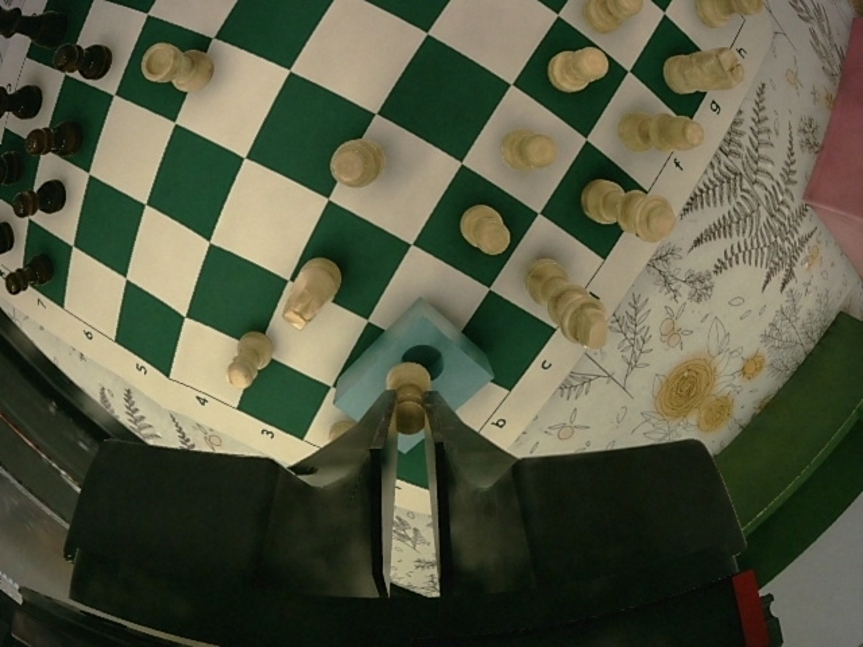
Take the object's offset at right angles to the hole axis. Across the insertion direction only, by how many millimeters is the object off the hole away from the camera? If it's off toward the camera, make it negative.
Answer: +3 mm
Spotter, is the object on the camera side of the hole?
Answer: No
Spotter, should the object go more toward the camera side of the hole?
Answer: Yes
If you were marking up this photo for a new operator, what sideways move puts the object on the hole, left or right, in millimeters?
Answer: Right, 6 mm
